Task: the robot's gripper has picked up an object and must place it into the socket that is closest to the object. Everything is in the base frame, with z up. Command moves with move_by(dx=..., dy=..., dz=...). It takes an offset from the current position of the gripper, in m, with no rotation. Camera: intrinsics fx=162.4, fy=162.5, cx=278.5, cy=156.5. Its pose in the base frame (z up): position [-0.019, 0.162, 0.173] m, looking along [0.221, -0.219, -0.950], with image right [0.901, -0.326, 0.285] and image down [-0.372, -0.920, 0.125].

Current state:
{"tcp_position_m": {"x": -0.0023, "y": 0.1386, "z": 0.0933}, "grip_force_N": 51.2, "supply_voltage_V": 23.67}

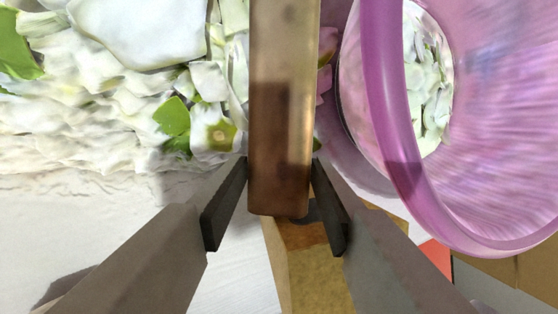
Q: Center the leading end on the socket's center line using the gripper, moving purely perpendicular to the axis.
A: move_by(dx=0.0191, dy=-0.0050, dz=0.0062)
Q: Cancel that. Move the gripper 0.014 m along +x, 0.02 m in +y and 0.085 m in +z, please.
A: move_by(dx=0.0140, dy=0.0200, dz=0.0850)
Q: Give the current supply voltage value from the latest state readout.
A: 23.67 V
